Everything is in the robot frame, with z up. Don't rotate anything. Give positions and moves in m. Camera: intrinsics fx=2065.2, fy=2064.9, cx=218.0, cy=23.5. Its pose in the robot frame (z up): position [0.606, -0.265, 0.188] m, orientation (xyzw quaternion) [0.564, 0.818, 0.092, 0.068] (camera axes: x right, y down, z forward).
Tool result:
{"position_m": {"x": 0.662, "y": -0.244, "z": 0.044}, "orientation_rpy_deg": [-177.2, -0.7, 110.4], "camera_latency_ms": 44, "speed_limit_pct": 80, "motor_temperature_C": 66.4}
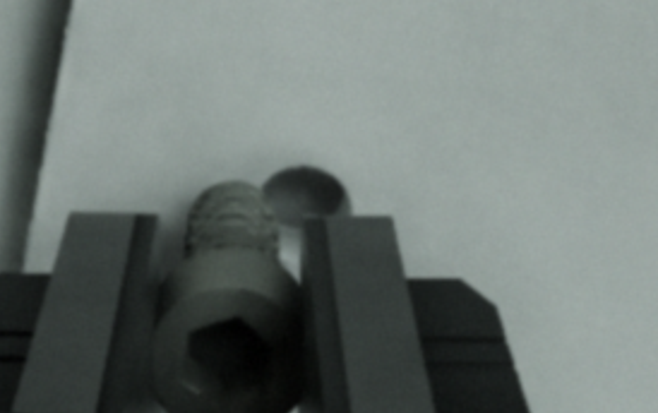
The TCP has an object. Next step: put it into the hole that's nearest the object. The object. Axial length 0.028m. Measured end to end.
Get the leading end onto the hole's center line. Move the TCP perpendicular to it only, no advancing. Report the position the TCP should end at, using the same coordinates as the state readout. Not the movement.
{"x": 0.660, "y": -0.238, "z": 0.044}
